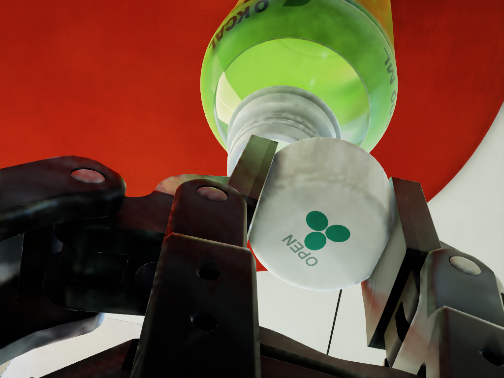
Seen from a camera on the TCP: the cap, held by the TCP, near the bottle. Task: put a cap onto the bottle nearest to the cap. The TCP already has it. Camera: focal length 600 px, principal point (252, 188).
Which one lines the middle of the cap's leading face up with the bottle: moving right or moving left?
Left
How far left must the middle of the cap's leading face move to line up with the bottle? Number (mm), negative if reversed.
12.5
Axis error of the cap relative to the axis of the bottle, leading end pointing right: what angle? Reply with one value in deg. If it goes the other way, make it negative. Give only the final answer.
0
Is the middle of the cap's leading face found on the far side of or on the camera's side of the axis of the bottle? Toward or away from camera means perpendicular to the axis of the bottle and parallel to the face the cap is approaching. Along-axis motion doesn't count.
Camera's side
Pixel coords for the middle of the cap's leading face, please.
(323, 193)
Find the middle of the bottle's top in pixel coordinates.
(274, 176)
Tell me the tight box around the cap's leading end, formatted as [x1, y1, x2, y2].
[258, 134, 391, 246]
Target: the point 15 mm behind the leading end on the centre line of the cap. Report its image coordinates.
(318, 231)
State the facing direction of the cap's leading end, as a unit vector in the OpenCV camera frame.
[0.17, -0.53, 0.83]
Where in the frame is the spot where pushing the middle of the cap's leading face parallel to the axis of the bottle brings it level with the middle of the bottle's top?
(327, 161)
